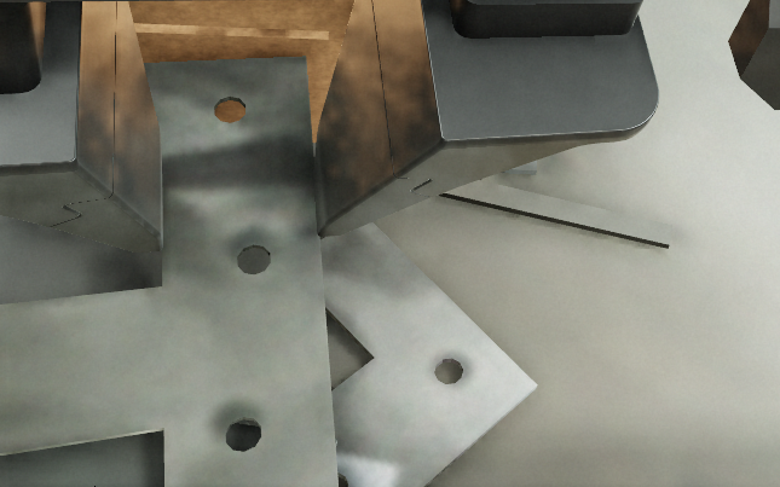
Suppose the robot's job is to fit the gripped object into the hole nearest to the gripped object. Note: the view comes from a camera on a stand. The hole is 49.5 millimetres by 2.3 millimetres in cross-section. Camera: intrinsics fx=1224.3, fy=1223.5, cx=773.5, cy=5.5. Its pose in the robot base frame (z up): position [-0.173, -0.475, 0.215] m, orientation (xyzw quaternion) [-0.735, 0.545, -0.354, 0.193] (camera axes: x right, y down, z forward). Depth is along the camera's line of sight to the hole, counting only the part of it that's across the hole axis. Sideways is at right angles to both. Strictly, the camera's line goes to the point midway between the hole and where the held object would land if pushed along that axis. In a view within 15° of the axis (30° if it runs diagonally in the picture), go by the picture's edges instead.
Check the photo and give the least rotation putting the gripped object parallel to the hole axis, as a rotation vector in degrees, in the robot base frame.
[-4, 10, -5]
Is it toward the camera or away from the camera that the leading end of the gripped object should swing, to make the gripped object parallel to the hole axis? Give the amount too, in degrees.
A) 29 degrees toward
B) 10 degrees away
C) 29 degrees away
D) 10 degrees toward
B
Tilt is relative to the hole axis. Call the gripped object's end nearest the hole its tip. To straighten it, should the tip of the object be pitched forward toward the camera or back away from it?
The tip should be pitched back away from the camera.
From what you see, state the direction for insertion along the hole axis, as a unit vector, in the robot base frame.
[0.92, 0.39, 0.00]
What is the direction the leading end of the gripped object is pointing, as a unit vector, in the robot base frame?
[0.87, 0.46, 0.18]
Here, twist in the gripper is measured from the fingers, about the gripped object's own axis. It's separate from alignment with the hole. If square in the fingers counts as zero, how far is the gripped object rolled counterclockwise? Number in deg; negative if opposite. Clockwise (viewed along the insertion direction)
1
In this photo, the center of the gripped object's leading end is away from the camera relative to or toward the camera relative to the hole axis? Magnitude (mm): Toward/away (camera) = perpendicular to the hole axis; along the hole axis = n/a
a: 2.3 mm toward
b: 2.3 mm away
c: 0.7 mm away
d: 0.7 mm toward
b
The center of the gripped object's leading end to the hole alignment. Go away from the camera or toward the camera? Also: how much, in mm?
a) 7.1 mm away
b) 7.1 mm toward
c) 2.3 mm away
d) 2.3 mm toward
d
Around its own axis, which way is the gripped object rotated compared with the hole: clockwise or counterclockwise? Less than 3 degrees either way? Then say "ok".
ok
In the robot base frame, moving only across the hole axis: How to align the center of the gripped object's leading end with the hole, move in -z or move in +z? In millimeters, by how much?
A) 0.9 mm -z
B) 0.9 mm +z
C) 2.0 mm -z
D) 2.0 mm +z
D
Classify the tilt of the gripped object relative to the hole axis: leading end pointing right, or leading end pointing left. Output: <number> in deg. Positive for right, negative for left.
-6
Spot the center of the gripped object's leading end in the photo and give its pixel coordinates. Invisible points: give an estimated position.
[154, 64]
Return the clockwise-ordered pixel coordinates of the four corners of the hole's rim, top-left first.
[13, 18], [329, 31], [328, 39], [14, 27]
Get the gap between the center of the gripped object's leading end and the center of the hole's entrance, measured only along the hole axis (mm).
6.4
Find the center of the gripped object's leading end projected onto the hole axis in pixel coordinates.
[174, 57]
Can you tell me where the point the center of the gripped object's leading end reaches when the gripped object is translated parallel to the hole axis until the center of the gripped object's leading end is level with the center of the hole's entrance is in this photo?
[158, 36]
